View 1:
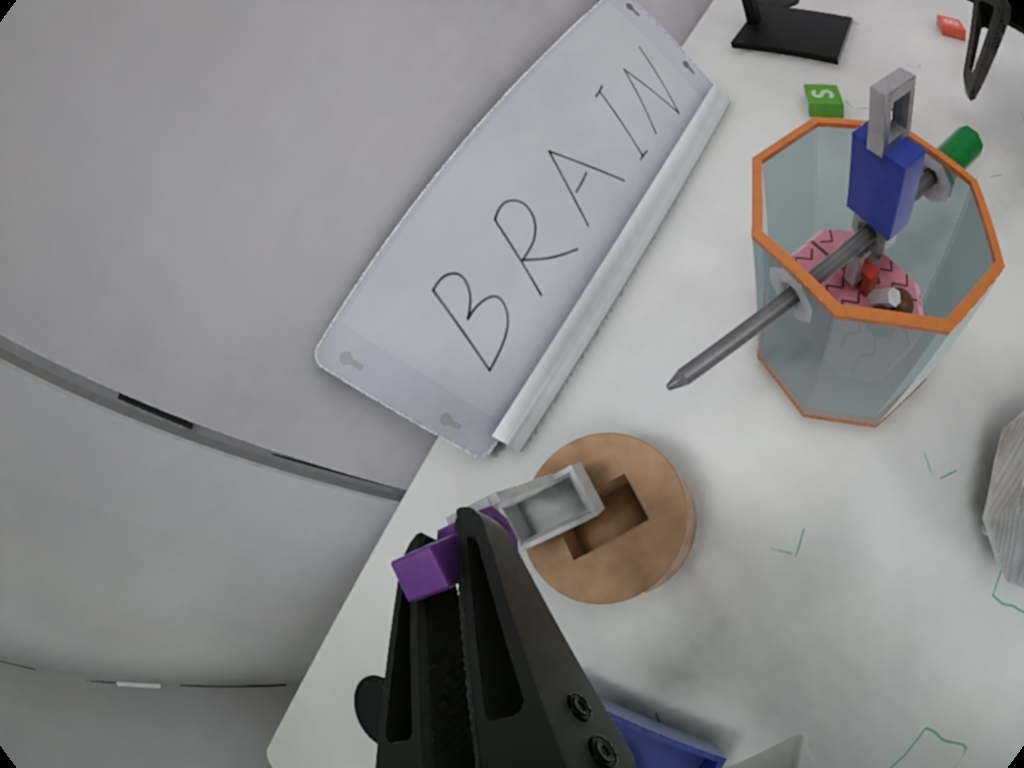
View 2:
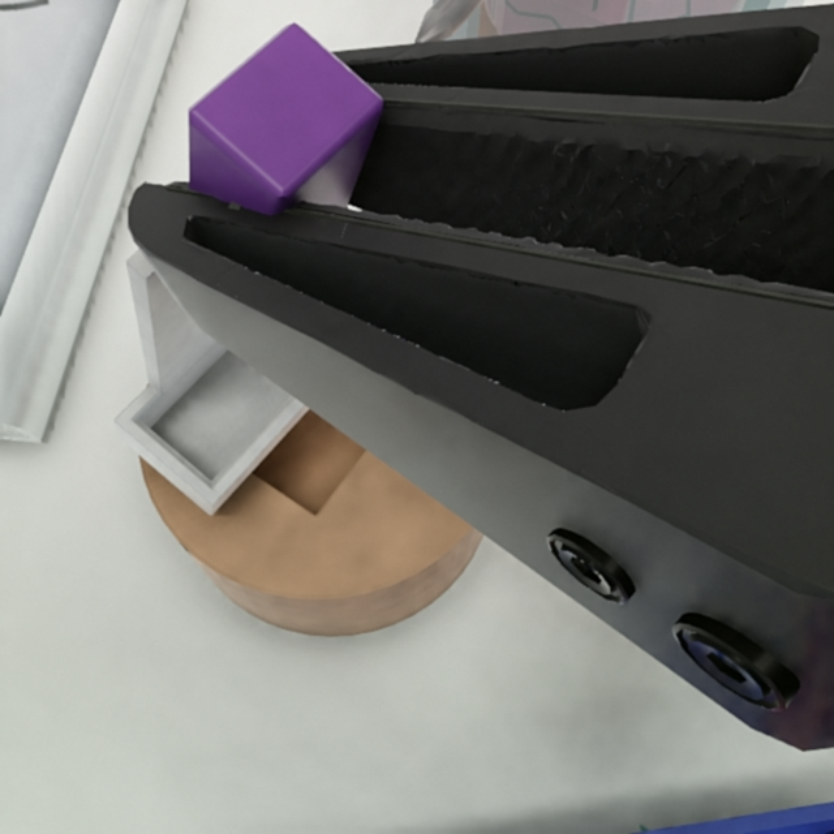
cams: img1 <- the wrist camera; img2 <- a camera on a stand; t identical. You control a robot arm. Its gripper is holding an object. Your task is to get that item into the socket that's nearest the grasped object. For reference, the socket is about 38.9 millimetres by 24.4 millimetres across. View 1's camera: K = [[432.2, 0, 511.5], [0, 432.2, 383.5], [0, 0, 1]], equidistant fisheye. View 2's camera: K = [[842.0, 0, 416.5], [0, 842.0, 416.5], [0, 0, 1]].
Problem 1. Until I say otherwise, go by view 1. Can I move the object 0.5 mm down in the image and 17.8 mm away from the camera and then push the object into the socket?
Not yet. That move goes the wrong way. Swing the object's rear end 14° up in the image and 11° away from the camera, pivoting on its leading end. Twist it 3° counterclockwise, as seen from its rear end. Move the object 0.5 mm down in the image and 17.8 mm toward the camera. Then push it straight in.
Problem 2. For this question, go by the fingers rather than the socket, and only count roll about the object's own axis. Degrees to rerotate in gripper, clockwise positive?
-5°
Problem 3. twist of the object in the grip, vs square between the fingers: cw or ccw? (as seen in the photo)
cw
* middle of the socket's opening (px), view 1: (599, 517)
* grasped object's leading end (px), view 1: (556, 504)
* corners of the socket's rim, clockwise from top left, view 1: (552, 514), (623, 472), (649, 518), (573, 560)
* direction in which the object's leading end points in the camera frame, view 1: [0.39, 0.10, 0.92]
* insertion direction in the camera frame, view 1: [0.50, 0.36, 0.79]
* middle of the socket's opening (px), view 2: (324, 413)
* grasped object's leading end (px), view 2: (232, 407)
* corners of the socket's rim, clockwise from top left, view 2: (333, 321), (423, 376), (315, 516), (222, 453)
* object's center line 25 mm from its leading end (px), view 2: (239, 373)
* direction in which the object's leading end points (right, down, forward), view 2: [-0.25, 0.23, 0.94]
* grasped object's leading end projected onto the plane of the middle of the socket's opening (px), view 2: (241, 427)
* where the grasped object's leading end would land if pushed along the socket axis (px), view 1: (564, 506)
